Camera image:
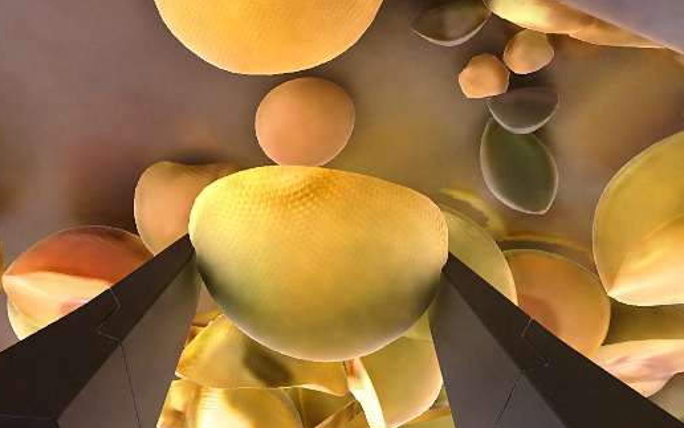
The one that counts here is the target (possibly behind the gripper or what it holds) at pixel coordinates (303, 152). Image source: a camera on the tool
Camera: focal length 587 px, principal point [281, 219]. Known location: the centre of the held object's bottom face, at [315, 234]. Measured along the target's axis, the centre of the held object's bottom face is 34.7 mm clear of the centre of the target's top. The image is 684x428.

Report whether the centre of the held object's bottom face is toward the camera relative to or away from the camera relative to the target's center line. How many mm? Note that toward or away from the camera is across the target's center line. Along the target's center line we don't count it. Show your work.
Leading end at [315, 234], target at [303, 152]
Gap along the axis ≈ 34.7 mm
Pushed straight on, it lands at [317, 137]
Its miss has a component of 15.0 px toward the camera
Scale that way ≈ 2.41 px/mm
Offset = 15.0 / 2.41 = 6.2 mm
Answer: Toward, 6.2 mm
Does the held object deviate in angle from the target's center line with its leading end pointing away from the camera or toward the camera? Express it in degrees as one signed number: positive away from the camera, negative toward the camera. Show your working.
Leading end at [315, 234]
30 mm back along its center line: [311, 346]
If it were straight, that would be at [312, 342]
The difference has a component of 4.0 px away from the camera
At about 1.96 px/mm, that's 4.0 / 1.96 = 2.0 mm
Its rear end leans asin(2.0 / 30) = 4° that way, so its leading end points toward the camera
Answer: -4
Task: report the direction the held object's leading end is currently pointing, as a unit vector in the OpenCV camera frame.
[0.07, -0.83, 0.55]
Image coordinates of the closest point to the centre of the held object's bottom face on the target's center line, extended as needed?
[298, 247]
